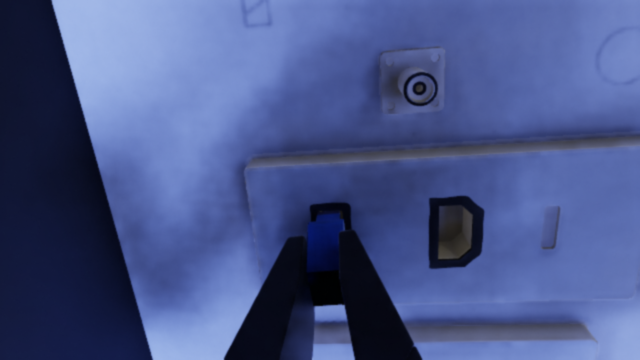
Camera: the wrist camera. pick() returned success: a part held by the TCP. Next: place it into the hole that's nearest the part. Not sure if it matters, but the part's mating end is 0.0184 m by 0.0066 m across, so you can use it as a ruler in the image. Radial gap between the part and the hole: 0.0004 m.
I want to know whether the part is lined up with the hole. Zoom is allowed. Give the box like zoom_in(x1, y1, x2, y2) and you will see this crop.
zoom_in(240, 140, 410, 310)
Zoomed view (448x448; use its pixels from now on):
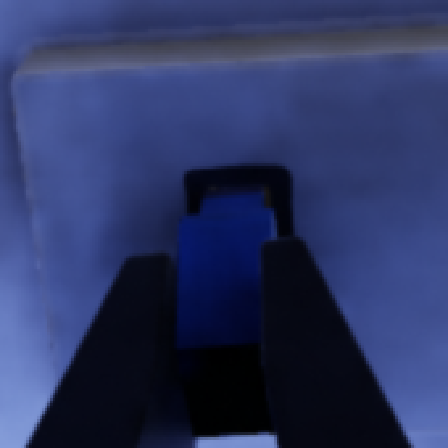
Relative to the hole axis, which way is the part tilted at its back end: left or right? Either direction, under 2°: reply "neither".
neither
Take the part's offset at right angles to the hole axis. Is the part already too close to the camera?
Yes
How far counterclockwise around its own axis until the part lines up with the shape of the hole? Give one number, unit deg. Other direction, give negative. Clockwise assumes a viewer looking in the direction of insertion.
-3.4
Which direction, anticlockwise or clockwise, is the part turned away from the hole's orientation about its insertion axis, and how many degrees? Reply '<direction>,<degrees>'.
anticlockwise,3.4
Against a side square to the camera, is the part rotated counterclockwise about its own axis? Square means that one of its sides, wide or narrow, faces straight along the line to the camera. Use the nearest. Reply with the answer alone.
Yes
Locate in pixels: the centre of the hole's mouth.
[243, 262]
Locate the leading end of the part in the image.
[244, 260]
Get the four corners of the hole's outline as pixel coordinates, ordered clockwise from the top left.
[204, 188], [270, 185], [280, 332], [218, 334]
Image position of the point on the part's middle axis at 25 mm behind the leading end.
[232, 386]
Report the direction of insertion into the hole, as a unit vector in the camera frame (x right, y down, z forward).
[0.07, -0.35, 0.93]
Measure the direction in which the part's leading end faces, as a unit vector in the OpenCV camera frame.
[0.07, -0.33, 0.94]
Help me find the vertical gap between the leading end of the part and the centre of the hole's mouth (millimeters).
3 mm
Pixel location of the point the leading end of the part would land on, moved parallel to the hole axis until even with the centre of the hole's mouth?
[245, 247]
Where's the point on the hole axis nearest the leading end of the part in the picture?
[242, 275]
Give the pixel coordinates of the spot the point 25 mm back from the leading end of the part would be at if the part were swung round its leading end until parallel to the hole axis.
[231, 391]
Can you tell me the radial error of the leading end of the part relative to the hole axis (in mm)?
2 mm
